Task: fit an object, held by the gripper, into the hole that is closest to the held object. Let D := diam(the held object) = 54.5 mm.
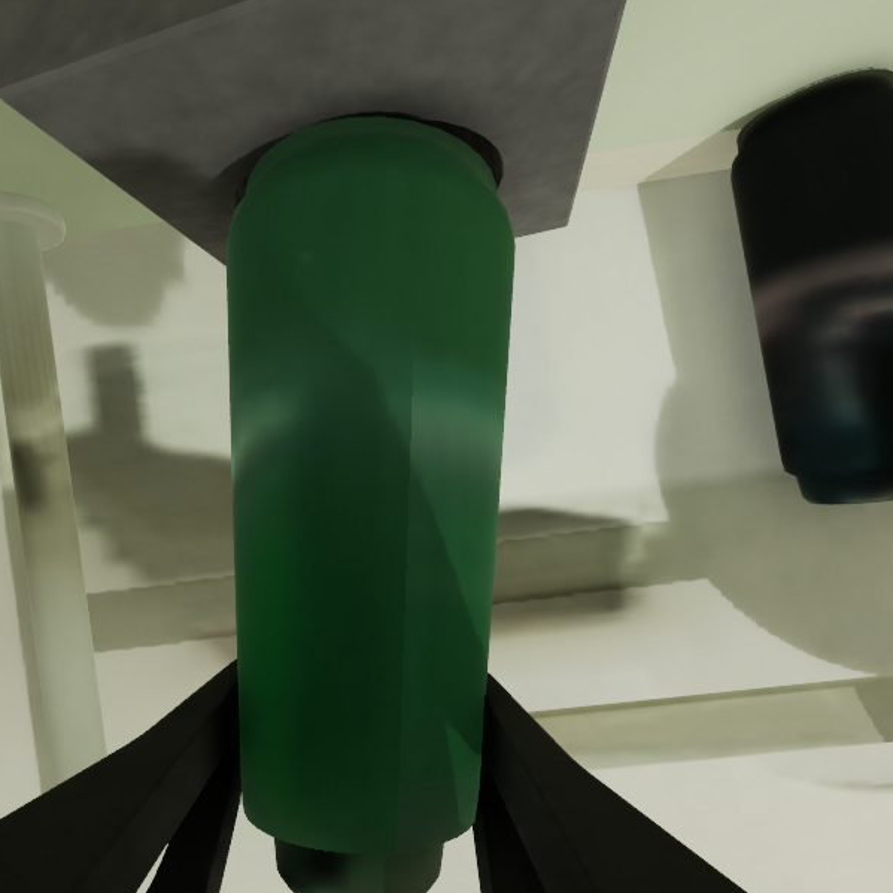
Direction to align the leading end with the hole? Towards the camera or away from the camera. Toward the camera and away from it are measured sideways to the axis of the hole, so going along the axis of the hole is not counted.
Away

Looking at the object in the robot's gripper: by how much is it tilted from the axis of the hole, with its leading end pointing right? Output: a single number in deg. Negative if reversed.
8

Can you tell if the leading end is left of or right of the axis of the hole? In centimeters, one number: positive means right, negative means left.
0.1

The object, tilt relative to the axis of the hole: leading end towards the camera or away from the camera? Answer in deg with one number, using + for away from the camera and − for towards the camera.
10

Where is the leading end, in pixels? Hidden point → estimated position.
(370, 211)

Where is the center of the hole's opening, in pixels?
(366, 203)

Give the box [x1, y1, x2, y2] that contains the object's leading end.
[246, 116, 497, 274]

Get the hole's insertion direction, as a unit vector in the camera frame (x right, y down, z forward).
[-0.13, -0.99, 0.00]

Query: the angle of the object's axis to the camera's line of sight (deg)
56

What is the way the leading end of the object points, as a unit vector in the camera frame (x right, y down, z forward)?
[0.02, -0.99, 0.16]

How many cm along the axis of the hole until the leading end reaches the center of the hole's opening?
0.5 cm

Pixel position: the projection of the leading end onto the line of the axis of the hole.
(370, 228)

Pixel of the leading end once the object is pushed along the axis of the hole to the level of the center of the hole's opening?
(367, 184)
